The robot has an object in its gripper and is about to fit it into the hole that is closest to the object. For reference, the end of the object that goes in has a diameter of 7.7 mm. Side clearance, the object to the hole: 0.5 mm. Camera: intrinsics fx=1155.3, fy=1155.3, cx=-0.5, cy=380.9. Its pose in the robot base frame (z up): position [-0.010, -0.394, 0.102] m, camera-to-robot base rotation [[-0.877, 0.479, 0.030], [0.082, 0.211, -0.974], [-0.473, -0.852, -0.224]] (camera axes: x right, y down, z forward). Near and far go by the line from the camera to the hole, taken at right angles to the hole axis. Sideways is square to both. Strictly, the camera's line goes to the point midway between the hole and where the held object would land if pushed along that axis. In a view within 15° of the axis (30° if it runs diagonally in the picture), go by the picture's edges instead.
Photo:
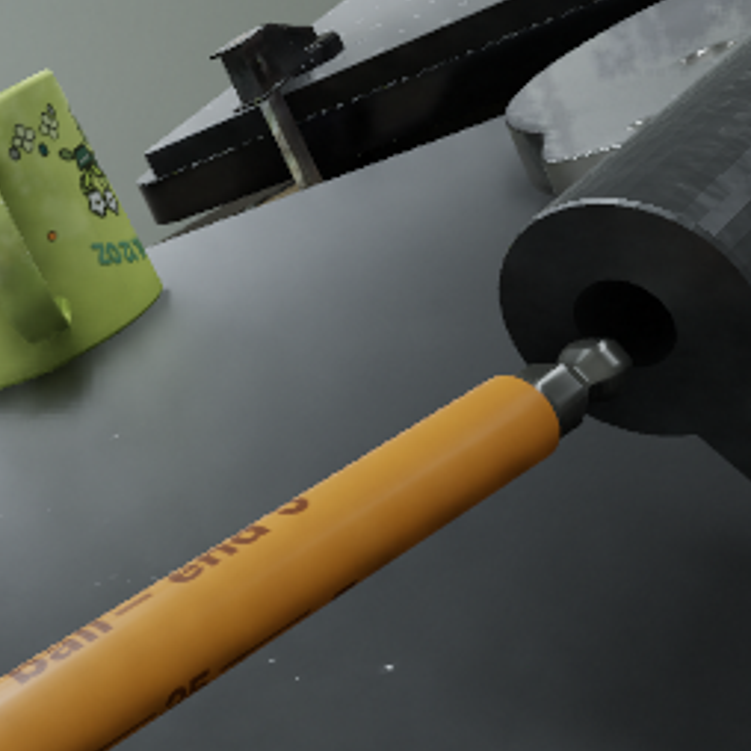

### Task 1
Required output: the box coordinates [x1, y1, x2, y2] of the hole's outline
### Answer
[573, 279, 676, 367]

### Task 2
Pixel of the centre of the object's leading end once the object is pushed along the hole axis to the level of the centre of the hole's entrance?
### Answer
(625, 344)

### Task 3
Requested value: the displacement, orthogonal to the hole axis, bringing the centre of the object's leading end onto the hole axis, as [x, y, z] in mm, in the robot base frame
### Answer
[-0.2, 0.5, 2.0]

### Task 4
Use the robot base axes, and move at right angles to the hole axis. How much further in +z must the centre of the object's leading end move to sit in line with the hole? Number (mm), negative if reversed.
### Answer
2.0

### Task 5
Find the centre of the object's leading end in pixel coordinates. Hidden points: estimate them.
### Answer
(610, 359)

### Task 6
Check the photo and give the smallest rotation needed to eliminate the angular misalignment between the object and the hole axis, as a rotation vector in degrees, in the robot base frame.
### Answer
[-3, 7, 4]

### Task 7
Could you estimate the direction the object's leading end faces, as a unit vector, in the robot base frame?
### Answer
[-0.91, -0.39, -0.13]

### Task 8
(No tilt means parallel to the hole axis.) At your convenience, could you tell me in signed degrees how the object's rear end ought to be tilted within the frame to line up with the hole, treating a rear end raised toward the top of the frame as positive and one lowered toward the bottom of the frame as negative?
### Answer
-8°

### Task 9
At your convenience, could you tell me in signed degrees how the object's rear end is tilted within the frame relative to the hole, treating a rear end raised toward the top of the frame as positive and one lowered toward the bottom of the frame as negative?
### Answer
+8°

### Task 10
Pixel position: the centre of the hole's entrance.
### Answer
(623, 324)

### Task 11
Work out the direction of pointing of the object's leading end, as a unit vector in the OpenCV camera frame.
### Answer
[0.83, -0.41, 0.38]

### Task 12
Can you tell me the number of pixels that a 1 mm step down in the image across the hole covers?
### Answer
12.3

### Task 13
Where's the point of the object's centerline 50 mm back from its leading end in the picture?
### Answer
(160, 647)

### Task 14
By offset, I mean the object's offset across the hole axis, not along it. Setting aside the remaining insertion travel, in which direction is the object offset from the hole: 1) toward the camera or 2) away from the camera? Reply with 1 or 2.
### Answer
2

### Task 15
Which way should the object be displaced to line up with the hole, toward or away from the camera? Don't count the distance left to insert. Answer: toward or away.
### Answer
toward
